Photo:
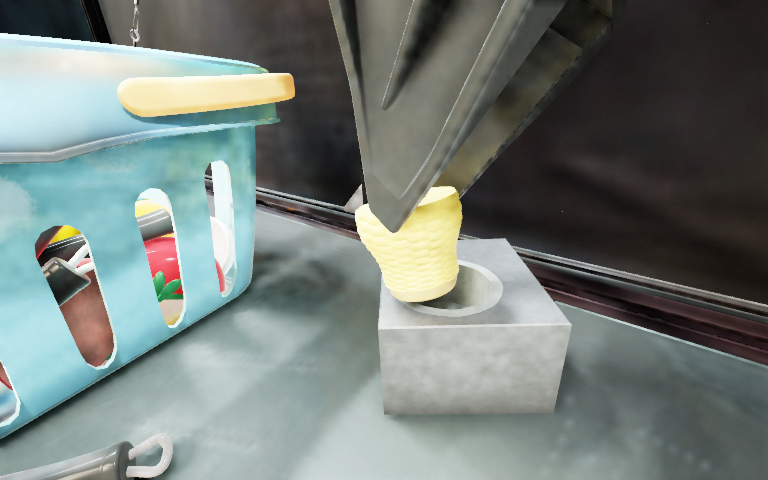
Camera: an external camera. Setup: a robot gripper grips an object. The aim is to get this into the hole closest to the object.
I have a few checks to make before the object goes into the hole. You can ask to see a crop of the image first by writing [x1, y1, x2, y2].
[290, 140, 570, 420]
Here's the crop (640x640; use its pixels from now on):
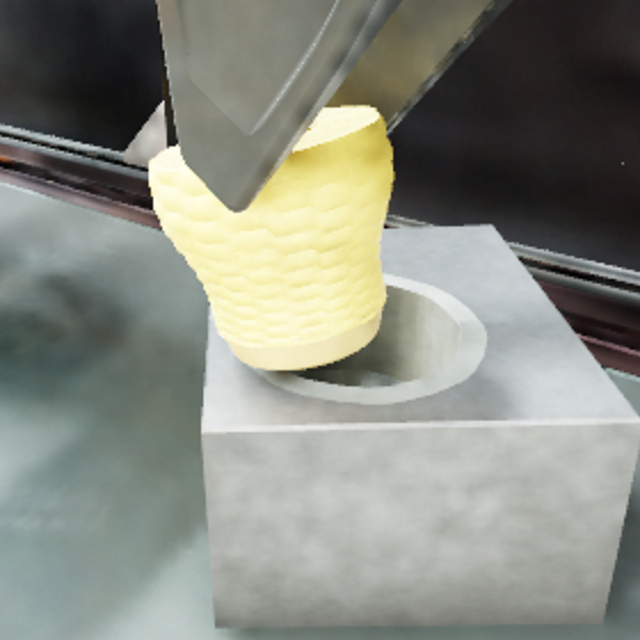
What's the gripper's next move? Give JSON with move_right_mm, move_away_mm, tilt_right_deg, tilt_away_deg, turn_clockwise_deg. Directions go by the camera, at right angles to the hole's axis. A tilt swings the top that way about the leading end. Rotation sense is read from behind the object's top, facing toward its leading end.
{"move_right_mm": 8.2, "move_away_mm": 10.2, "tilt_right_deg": 11, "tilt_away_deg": -6, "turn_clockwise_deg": 0}
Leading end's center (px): (305, 336)
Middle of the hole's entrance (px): (353, 327)
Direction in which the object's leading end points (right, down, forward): [0.23, 0.94, 0.26]
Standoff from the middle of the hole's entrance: 4 mm
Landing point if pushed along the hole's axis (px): (306, 356)
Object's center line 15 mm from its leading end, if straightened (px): (305, 256)
